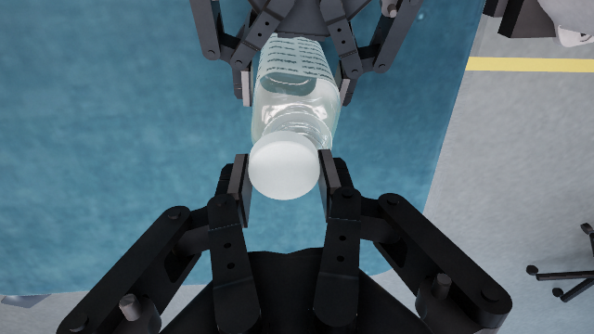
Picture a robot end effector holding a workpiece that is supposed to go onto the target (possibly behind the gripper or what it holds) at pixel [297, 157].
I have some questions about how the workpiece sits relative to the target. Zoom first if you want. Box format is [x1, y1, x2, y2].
[220, 100, 380, 260]
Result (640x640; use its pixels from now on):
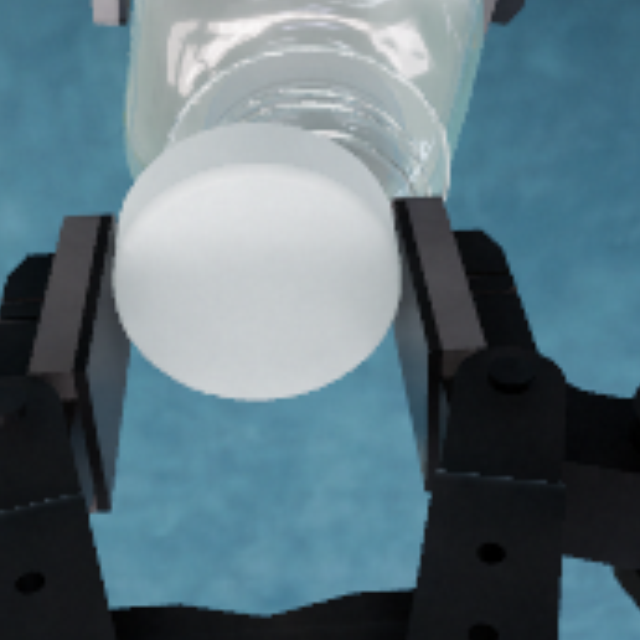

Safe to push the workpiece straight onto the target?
No. Move the workpiece 7.9 mm right. Then slide it straight on.

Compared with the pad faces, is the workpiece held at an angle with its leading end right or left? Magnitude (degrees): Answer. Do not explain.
0 degrees

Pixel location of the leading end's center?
x=257, y=245

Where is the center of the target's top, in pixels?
x=311, y=228

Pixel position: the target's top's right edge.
x=424, y=221

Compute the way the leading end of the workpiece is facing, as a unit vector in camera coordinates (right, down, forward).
[-0.05, -0.57, 0.82]

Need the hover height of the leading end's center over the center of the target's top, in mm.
5.0

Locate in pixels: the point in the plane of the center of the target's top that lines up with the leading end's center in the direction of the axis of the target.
x=256, y=225

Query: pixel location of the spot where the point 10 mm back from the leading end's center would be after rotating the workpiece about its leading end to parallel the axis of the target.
x=258, y=287
